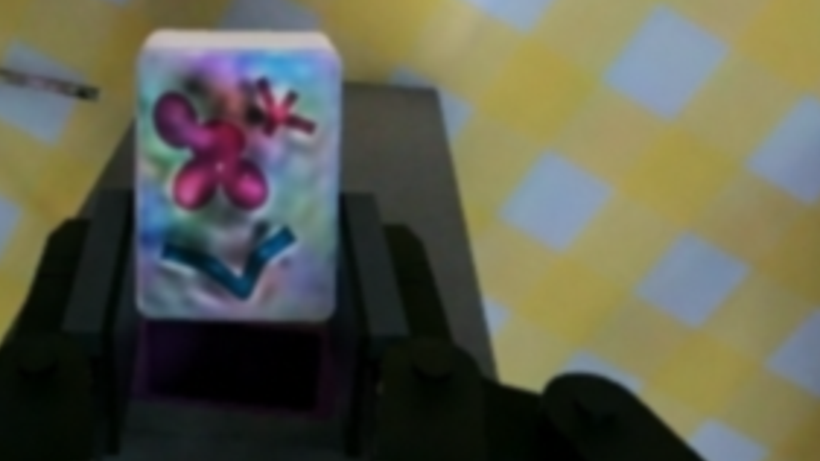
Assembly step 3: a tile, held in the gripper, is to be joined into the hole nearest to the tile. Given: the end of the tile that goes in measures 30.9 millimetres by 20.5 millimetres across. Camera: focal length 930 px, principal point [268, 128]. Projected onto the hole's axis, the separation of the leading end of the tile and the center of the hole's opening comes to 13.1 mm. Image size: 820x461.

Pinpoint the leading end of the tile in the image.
[235, 296]
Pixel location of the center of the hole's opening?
[228, 360]
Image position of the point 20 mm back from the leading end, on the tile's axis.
[239, 180]
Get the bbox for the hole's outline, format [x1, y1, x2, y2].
[121, 315, 323, 413]
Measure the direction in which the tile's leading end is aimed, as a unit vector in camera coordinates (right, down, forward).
[-0.04, 0.97, 0.24]
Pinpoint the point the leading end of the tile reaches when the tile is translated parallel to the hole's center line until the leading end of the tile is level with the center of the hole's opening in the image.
[231, 361]
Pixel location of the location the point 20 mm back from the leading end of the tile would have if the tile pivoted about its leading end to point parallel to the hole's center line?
[241, 188]
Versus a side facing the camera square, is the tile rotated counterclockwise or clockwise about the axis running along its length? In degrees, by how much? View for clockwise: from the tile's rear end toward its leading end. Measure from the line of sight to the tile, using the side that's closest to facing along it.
1.0 deg counterclockwise
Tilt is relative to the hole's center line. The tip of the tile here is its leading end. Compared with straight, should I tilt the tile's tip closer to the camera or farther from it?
Farther from the camera.
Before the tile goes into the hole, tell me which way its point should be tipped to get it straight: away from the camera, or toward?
Away
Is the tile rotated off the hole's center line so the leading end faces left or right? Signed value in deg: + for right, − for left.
1.2
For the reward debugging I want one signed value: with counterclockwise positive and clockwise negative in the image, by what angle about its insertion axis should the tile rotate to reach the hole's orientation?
-7.1°
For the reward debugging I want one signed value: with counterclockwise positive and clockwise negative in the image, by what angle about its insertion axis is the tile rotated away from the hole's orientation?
7.1°
